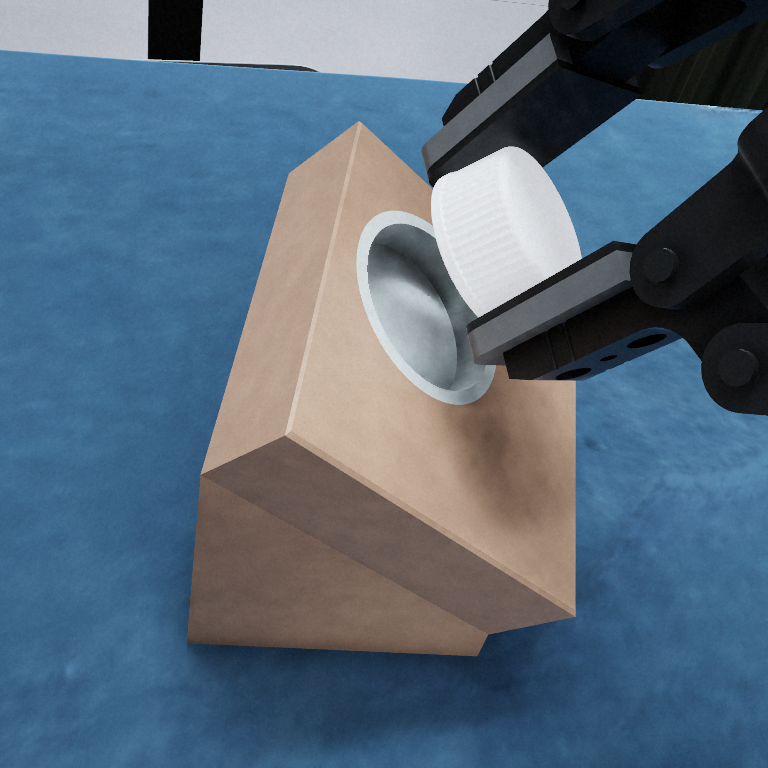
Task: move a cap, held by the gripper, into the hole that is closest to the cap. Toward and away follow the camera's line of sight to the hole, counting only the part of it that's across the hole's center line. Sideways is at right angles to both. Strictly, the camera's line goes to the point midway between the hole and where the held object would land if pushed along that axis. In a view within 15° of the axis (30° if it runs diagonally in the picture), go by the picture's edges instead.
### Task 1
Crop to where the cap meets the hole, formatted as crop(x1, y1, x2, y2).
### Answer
crop(320, 100, 640, 420)
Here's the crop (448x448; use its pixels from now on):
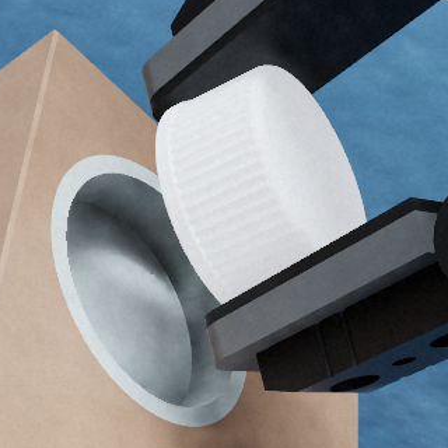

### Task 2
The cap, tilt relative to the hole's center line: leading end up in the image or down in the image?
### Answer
up

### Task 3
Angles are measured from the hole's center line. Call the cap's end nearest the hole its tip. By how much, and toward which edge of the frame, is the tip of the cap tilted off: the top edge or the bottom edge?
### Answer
4° toward the top edge

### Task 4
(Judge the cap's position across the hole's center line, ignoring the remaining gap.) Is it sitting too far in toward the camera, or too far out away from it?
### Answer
Too far in toward the camera

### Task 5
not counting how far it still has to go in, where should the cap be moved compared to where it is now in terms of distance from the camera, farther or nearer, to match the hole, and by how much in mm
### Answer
farther, 1 mm

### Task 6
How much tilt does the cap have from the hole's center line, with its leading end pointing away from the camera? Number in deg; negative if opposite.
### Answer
-6

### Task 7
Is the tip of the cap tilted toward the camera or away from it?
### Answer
toward

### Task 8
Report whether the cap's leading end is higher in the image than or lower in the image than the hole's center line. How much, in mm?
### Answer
higher, 5 mm

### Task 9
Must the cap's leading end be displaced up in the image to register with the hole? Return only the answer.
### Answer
no

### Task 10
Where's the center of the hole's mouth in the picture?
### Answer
[156, 288]

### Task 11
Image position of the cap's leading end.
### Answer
[220, 214]

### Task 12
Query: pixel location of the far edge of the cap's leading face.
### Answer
[258, 195]

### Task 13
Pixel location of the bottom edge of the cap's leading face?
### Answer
[267, 320]

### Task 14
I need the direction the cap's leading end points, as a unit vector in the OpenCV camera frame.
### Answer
[-0.79, 0.31, 0.52]

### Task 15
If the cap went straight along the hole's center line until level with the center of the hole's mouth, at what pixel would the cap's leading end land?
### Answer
[135, 261]

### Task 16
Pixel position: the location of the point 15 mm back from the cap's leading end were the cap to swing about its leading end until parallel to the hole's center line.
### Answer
[310, 165]

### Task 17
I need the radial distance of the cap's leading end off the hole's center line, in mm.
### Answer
5 mm
